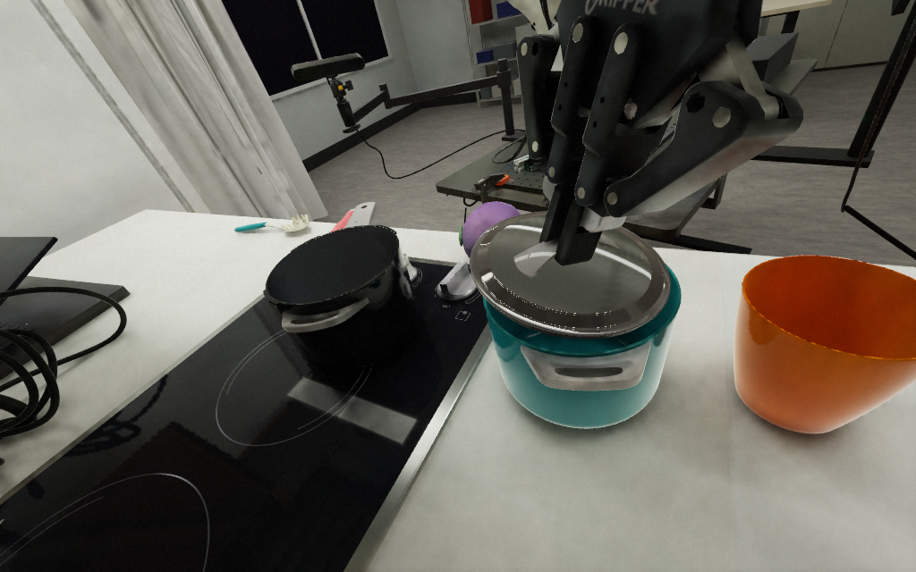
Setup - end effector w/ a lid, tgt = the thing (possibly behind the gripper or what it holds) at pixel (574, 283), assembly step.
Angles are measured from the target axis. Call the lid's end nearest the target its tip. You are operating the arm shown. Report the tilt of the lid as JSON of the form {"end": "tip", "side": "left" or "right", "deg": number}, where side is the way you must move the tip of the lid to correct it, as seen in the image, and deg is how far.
{"end": "tip", "side": "right", "deg": 11}
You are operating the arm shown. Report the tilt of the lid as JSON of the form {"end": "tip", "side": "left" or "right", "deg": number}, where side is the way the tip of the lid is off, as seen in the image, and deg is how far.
{"end": "tip", "side": "left", "deg": 11}
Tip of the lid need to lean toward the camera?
Yes
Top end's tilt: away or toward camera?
toward
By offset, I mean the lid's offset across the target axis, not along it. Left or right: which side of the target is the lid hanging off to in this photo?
left
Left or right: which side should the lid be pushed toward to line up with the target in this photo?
right
